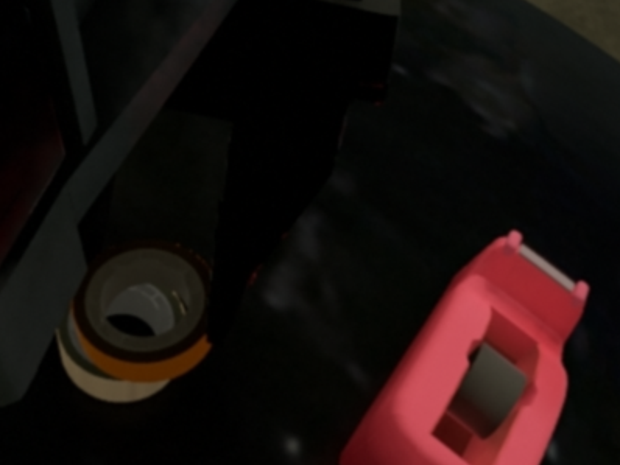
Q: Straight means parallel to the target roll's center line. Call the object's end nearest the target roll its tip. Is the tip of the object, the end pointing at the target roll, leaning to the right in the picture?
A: Yes
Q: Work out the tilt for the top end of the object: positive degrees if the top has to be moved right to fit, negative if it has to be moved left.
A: +4.7°
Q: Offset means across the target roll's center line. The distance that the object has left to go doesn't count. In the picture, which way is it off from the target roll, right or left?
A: right
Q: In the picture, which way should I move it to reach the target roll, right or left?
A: left
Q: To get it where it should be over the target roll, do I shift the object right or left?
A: left
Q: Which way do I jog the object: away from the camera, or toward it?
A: away
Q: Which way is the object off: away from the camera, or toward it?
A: toward
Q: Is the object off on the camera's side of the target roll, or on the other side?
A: the camera's side
